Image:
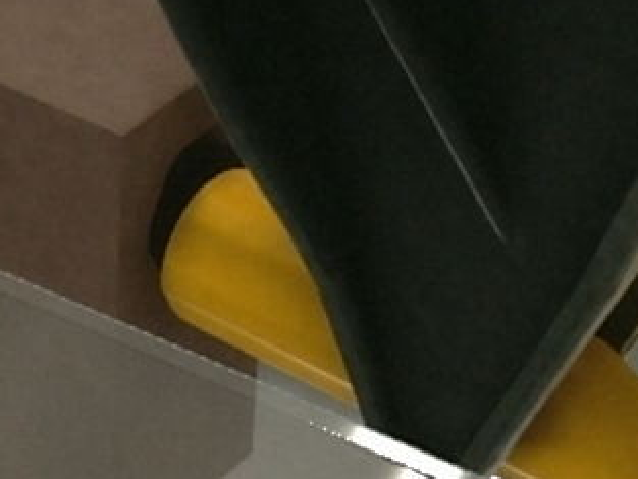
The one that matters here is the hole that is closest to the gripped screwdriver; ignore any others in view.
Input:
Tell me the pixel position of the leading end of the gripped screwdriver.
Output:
(199, 236)
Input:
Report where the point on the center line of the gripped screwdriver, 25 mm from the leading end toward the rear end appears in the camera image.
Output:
(388, 329)
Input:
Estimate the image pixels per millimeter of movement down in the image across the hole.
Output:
9.1
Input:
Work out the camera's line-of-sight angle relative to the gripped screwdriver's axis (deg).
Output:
65
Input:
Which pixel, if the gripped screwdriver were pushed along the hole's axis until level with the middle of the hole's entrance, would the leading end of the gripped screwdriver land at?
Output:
(184, 229)
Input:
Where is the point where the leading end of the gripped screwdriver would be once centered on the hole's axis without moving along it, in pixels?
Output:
(213, 207)
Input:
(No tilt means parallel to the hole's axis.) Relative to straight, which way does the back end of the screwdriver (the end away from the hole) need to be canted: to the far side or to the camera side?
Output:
Camera side
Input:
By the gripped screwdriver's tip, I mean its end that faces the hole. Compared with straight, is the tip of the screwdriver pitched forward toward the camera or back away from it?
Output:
The tip is pitched forward toward the camera.
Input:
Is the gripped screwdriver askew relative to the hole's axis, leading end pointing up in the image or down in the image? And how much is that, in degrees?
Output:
2° up
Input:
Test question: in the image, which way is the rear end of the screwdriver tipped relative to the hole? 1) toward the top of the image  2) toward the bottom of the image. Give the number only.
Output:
2
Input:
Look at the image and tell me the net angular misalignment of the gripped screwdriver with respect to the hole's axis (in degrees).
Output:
3
